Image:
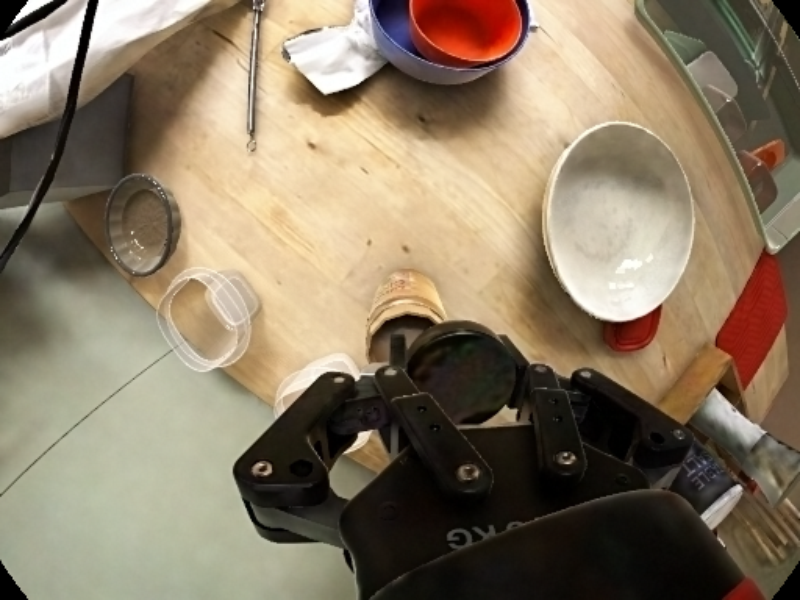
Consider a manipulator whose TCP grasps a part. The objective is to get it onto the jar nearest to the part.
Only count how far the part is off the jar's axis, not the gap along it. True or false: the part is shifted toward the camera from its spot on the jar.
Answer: False
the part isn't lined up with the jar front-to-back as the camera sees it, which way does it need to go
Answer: forward, toward the camera
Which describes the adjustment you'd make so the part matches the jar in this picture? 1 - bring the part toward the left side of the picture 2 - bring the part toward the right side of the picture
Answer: 1
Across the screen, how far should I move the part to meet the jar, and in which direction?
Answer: 19.7 mm to the left
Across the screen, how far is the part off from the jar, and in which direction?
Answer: 19.7 mm to the right
